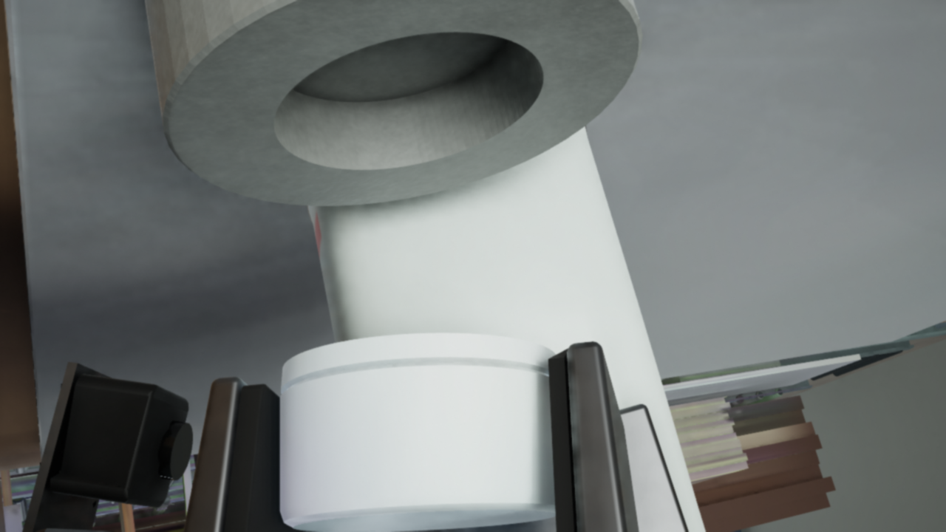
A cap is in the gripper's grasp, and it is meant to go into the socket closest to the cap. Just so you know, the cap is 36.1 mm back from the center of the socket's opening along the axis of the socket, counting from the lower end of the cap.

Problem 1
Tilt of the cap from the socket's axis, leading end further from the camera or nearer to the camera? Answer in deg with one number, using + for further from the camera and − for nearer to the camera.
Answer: 1
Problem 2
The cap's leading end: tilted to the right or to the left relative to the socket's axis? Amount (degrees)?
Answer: Right, 10 degrees
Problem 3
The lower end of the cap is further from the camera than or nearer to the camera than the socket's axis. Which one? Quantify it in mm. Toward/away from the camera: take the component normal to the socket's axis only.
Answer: Further, 5 mm
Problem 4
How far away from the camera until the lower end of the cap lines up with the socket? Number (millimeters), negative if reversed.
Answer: -5
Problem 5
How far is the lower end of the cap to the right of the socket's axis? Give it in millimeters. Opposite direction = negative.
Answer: -7
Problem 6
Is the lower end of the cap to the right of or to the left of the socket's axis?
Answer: Left
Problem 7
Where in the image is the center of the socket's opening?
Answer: [411, 109]
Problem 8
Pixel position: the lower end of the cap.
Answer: [421, 367]
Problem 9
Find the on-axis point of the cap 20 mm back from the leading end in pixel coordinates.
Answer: [426, 518]
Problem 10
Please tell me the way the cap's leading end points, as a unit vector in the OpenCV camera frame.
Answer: [-0.05, -0.95, 0.32]
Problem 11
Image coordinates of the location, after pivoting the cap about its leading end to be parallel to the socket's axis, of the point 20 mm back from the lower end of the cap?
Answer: [452, 514]
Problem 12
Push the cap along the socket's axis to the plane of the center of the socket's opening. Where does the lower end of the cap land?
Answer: [370, 133]
